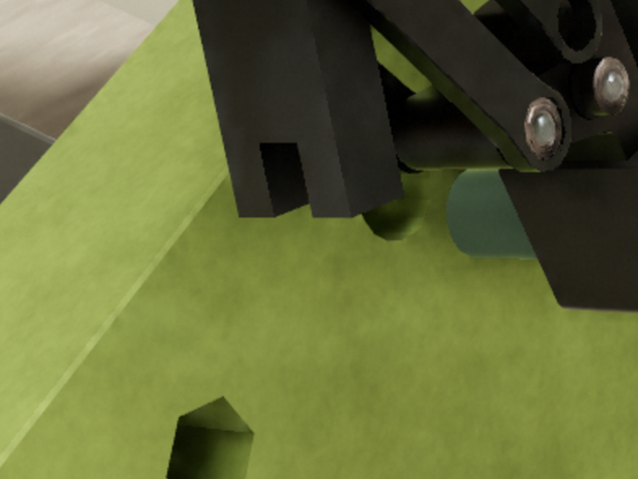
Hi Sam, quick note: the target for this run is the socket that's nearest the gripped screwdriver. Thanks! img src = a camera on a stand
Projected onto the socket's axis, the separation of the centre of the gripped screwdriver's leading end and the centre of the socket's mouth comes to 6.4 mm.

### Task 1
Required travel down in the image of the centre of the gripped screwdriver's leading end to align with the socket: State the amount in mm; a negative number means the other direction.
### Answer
-3

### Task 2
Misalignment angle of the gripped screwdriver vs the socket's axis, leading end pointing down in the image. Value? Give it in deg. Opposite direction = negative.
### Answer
0

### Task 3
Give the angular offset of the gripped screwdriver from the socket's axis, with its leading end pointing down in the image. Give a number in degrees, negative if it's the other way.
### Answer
0

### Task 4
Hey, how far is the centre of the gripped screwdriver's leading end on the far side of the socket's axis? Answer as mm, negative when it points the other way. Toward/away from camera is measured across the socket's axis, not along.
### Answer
5

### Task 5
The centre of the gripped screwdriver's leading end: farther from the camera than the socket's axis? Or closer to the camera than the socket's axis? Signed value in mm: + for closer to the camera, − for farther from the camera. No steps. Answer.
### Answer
-5
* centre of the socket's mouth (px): (394, 188)
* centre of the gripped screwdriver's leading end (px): (470, 212)
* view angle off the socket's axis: 46 degrees
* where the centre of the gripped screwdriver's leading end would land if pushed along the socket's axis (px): (427, 212)
